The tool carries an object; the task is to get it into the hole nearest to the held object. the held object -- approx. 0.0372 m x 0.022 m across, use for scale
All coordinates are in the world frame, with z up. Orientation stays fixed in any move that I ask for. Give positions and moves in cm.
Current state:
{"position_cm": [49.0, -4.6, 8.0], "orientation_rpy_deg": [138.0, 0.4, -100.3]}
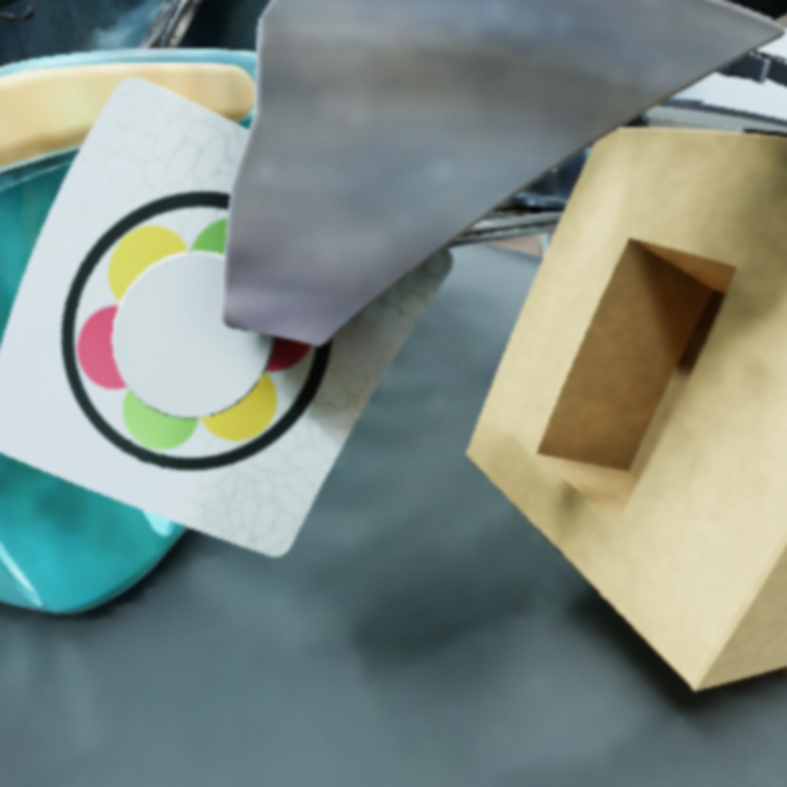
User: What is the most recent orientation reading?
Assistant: [138.0, 0.4, -100.3]

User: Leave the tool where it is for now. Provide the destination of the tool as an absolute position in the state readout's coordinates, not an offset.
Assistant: [49.0, -4.6, 8.0]
